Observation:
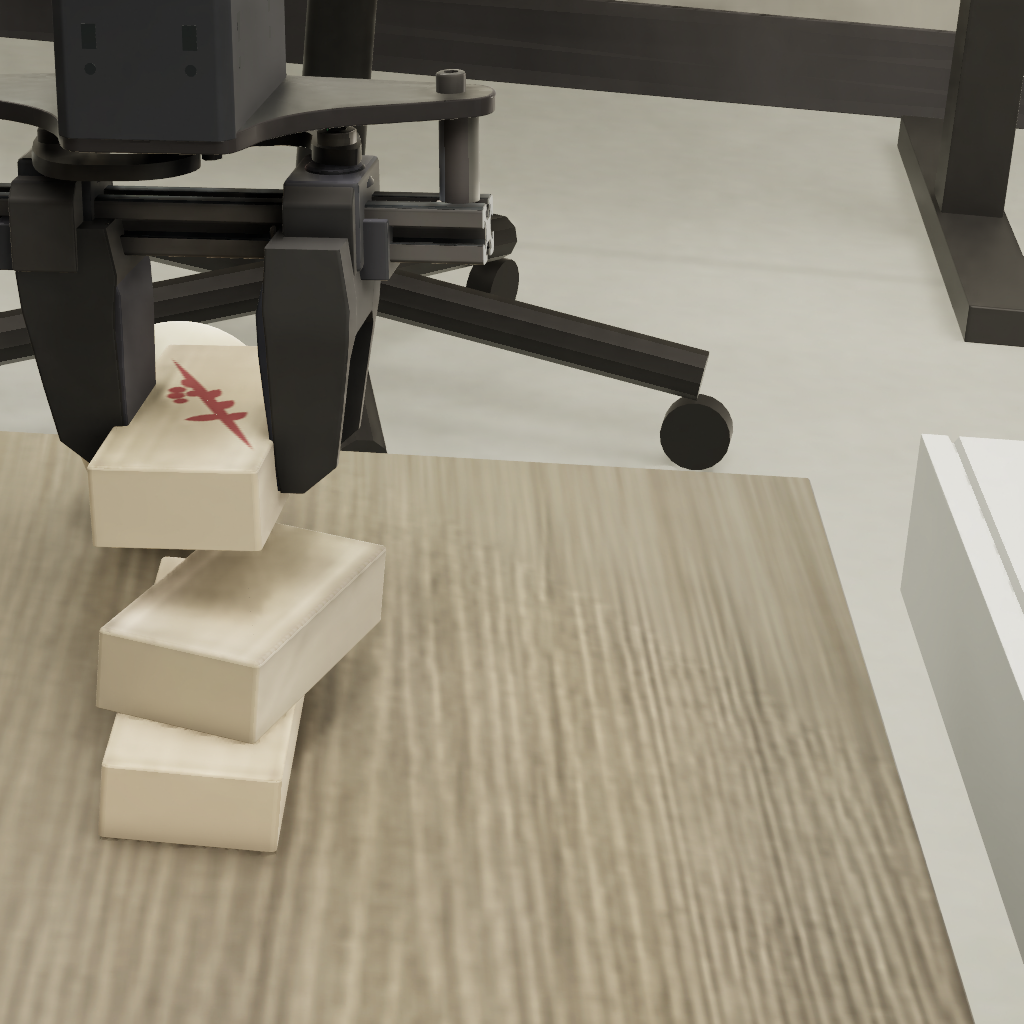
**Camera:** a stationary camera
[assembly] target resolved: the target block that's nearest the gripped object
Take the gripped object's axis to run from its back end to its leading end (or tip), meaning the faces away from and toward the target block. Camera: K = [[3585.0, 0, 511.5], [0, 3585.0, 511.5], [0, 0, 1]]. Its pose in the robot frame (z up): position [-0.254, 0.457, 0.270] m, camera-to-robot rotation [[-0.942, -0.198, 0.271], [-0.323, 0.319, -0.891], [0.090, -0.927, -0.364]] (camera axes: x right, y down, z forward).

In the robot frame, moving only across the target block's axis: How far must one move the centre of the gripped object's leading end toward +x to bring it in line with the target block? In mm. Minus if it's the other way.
-11
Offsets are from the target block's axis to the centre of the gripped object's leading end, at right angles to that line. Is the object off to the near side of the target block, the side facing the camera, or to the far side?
far
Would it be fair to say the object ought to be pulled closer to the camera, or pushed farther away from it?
pulled
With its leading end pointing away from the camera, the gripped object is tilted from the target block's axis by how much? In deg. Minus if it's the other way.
0
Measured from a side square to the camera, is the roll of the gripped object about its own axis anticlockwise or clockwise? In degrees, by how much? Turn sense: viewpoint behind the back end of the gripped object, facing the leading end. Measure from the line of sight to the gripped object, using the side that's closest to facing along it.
13 degrees clockwise
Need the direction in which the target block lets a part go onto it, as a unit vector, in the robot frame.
[0.00, 0.00, -1.00]
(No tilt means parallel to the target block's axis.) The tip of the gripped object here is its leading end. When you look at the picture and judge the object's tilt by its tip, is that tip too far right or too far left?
The tip is too far right.
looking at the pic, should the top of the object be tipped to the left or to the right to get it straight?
right
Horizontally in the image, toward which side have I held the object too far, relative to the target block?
The left.
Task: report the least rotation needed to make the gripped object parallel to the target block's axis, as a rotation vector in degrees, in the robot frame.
[3, -6, 0]
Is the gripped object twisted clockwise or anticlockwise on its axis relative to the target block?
anticlockwise
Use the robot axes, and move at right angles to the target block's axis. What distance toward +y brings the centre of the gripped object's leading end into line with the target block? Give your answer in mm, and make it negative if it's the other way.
+10
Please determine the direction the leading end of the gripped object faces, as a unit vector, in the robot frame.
[-0.11, -0.05, -0.99]
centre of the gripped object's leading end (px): x=214, y=482
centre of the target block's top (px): x=247, y=584
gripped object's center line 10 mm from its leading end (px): x=211, y=428
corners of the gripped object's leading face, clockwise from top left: x=171, y=418, x=327, y=422, x=261, y=552, x=91, y=547
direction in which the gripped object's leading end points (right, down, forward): [0.03, 0.93, 0.38]
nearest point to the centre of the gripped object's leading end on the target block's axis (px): x=252, y=512
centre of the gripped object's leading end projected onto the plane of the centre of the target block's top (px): x=209, y=553
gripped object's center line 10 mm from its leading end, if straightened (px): x=217, y=428
